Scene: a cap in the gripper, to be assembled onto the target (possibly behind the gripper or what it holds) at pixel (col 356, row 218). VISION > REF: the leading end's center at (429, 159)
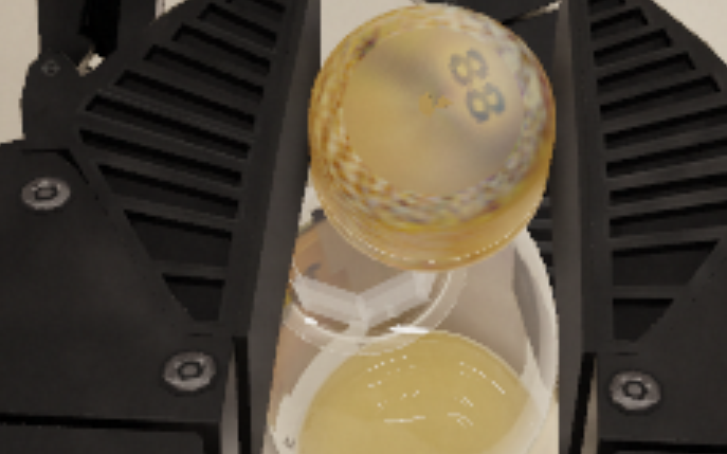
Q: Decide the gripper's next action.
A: Swing the cap's tail end 5° left, pivoting on its leading end. Shift the cap 11.5 mm left and 3.3 mm farther from the camera. Then guide it straight on.
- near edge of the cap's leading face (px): (457, 270)
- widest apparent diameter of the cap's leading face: 237 px
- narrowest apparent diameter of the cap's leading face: 220 px
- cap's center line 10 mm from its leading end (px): (432, 130)
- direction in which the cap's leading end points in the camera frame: [-0.08, 0.43, 0.90]
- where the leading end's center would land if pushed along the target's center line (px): (440, 220)
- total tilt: 5°
